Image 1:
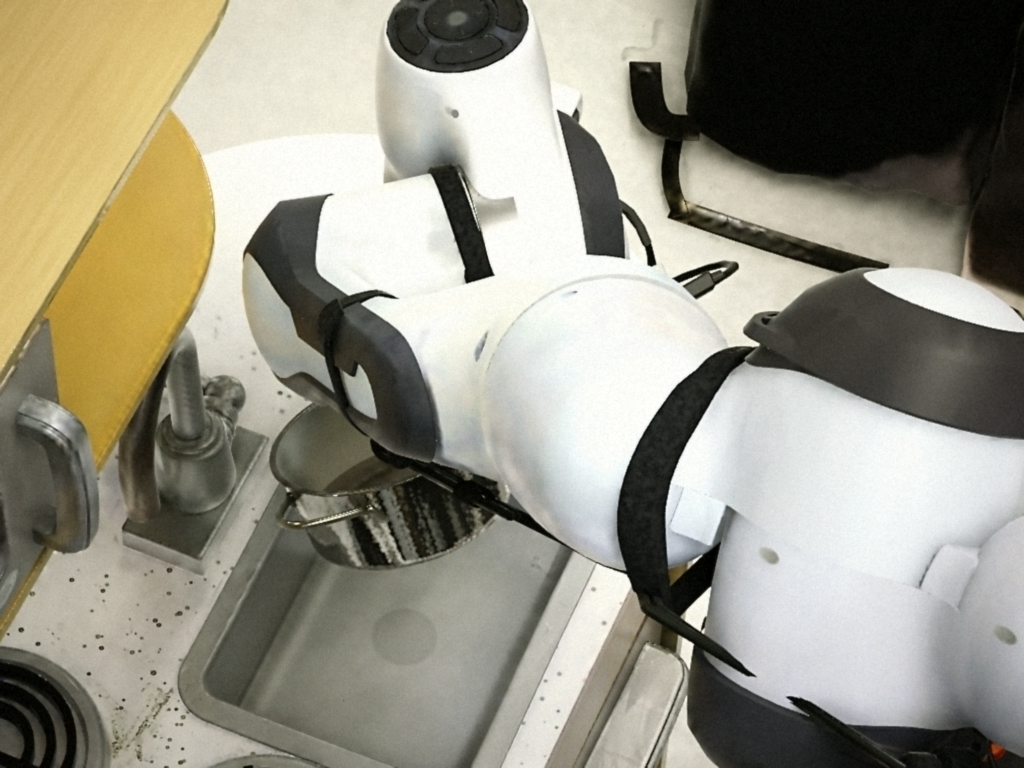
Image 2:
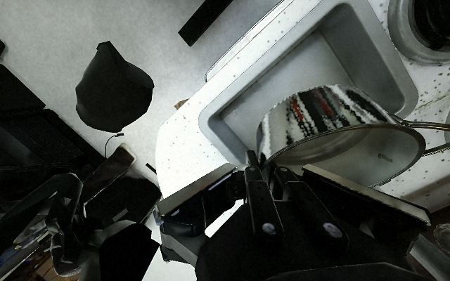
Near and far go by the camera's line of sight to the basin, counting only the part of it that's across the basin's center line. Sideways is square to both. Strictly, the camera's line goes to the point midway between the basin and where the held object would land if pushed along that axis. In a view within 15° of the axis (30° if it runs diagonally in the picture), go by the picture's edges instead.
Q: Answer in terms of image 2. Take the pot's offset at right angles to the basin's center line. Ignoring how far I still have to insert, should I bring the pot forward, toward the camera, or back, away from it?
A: I should bring it back.

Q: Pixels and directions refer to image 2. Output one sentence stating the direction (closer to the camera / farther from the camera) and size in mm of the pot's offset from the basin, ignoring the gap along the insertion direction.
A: The pot is 4 mm closer to the camera.

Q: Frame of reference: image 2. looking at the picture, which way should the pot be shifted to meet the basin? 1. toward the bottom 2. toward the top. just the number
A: 2

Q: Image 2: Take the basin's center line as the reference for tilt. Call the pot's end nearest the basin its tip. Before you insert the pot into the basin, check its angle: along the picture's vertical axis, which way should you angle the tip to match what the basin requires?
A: Down

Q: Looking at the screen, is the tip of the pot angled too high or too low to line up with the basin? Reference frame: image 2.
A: Too high

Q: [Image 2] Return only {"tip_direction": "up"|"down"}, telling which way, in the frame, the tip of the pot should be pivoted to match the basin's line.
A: {"tip_direction": "down"}

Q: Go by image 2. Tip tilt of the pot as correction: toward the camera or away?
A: As correction, the tip should be tilted 22° away from the camera.

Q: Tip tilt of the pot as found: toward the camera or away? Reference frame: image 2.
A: As found, the tip is tilted 22° toward the camera.
